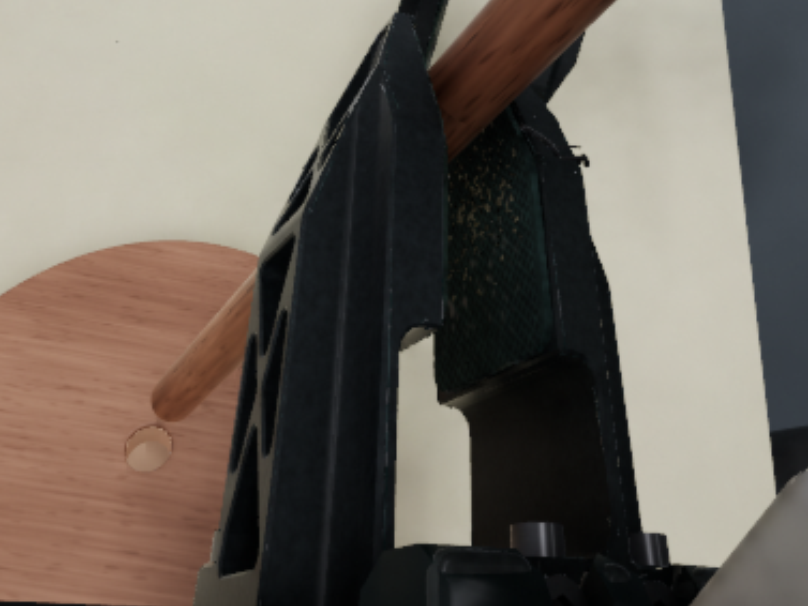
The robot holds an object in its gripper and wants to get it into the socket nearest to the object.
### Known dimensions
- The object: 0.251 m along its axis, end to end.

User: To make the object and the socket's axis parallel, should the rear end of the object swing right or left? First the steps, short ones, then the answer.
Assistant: Leading end at (173,398)
50 mm back along its center line: (236,332)
If it were straight, that would be at (177,290)
The difference has a component of 58.7 px right
At about 4.57 px/mm, that's 58.7 / 4.57 = 12.8 mm
Its rear end leans asin(12.8 / 50) = 15° that way, so its leading end points left
So: Left
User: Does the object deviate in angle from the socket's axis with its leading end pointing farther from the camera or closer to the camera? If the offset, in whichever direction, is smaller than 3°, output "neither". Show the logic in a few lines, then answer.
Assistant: Leading end at (173,398)
50 mm back along its center line: (236,332)
If it were straight, that would be at (177,290)
The difference has a component of 40.7 px closer to the camera
At about 3.97 px/mm, that's 40.7 / 3.97 = 10.3 mm
Its rear end leans asin(10.3 / 50) = 12° that way, so its leading end points farther from the camera
So: Farther
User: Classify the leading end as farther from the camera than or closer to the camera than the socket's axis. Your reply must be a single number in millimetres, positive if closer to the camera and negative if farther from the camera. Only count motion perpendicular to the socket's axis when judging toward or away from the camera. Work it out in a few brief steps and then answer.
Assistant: Leading end at (173,398), socket at (148,447)
Gap along the axis ≈ 33.1 mm
Pushed straight in, it lands at (170,455)
Its miss has a component of 11.0 px closer to the camera
Scale that way ≈ 3.56 px/mm
Offset = 11.0 / 3.56 = 3.1 mm
So: 3.1
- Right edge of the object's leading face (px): (195,397)
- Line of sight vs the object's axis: 21°
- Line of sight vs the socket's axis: 24°
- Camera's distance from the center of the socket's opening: 27.9 cm
